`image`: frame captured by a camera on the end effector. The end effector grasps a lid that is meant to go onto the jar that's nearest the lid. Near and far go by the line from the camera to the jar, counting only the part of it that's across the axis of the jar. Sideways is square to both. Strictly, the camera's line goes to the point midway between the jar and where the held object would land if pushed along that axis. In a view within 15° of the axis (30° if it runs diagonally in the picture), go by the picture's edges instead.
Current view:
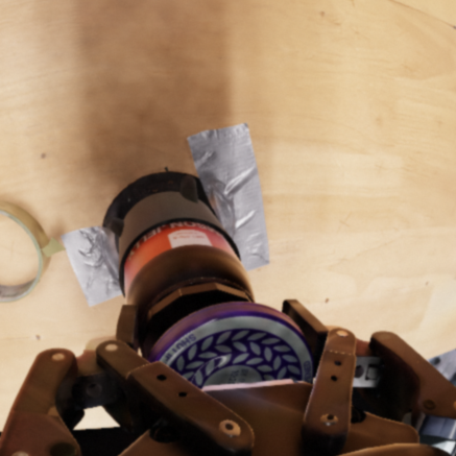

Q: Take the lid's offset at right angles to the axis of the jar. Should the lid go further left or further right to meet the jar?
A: left
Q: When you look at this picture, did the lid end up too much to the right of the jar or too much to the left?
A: right
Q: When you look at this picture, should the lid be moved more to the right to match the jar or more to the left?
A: left
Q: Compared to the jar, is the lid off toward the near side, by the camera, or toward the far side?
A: Toward the near side, 6.3 mm.
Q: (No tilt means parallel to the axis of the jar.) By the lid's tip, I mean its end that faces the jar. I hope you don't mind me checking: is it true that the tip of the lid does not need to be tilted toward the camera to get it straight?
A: No
